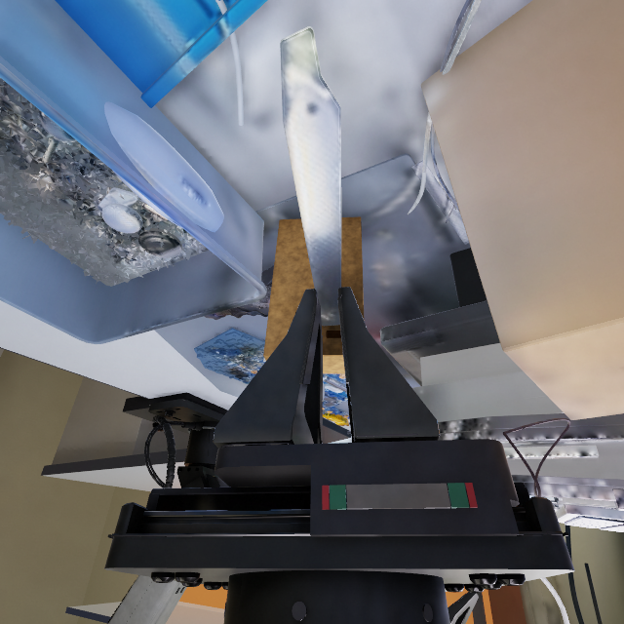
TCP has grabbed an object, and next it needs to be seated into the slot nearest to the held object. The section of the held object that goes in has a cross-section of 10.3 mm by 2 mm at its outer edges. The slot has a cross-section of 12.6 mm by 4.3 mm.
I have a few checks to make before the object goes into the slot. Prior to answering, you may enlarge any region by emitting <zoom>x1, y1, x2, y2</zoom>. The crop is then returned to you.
<zoom>290, 270, 390, 370</zoom>
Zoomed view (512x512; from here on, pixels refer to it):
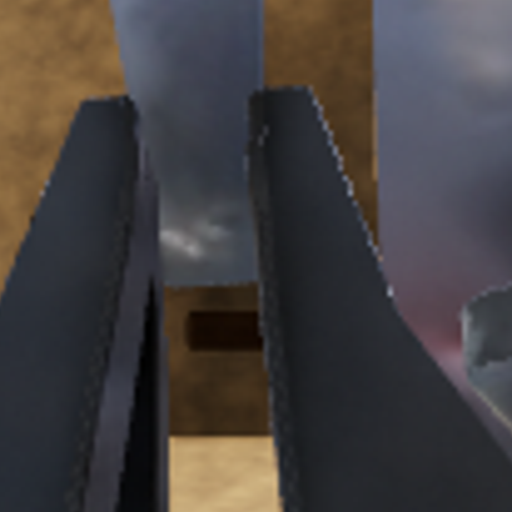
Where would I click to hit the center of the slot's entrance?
(249, 330)
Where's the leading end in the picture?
(214, 279)
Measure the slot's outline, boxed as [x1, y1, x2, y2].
[184, 310, 314, 350]
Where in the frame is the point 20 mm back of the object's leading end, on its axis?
(202, 139)
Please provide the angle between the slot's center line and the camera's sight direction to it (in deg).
28
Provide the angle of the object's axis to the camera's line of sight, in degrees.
35
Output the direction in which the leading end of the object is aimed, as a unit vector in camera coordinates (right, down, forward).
[0.09, 0.60, 0.79]
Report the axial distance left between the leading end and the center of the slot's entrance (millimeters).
14
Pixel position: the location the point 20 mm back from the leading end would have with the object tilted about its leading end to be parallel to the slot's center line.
(202, 160)
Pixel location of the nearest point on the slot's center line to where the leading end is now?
(244, 259)
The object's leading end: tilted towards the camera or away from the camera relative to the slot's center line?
Towards
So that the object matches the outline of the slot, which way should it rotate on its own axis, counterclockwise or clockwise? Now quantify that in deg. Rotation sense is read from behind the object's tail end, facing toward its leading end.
4° clockwise
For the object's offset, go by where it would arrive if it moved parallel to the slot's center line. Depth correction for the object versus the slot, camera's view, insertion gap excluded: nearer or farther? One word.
farther
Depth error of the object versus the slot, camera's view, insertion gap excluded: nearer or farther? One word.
nearer
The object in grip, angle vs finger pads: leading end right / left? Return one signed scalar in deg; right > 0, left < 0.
-2
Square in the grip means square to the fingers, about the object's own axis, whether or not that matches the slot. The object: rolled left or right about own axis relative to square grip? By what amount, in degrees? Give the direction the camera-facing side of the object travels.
1° right
